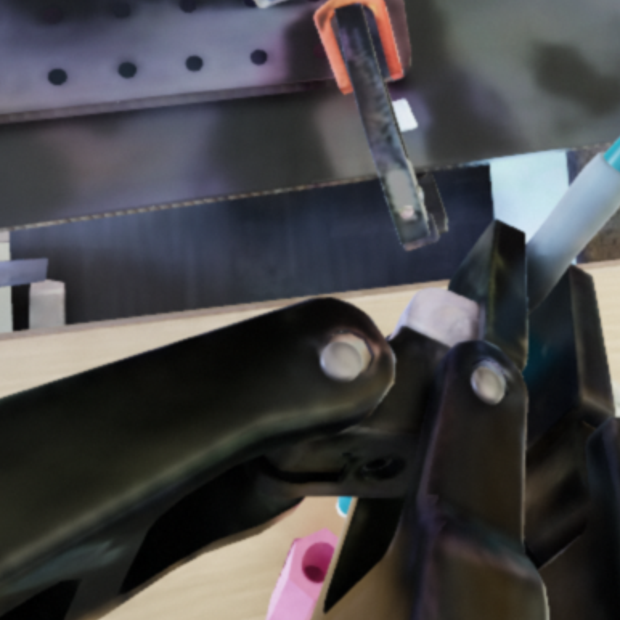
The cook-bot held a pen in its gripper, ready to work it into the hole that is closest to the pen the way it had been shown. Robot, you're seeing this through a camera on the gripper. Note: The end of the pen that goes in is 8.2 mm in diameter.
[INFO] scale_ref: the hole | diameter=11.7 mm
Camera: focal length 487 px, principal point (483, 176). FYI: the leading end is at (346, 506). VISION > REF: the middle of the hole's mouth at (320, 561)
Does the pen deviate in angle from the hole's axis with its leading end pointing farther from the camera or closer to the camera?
farther
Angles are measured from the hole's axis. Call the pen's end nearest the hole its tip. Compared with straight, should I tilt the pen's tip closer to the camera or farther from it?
Closer to the camera.
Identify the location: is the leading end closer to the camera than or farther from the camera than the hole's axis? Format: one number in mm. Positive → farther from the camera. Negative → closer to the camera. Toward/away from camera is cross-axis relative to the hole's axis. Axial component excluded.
-1.6
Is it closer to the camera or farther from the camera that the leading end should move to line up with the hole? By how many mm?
farther, 1.6 mm
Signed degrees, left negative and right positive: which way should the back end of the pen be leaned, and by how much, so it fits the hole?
-8°
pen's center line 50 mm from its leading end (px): (420, 414)
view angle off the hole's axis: 27°
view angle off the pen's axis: 30°
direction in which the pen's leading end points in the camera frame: [-0.50, 0.76, 0.42]
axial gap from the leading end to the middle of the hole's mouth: 34.1 mm
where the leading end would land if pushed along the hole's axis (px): (317, 566)
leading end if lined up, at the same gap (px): (348, 502)
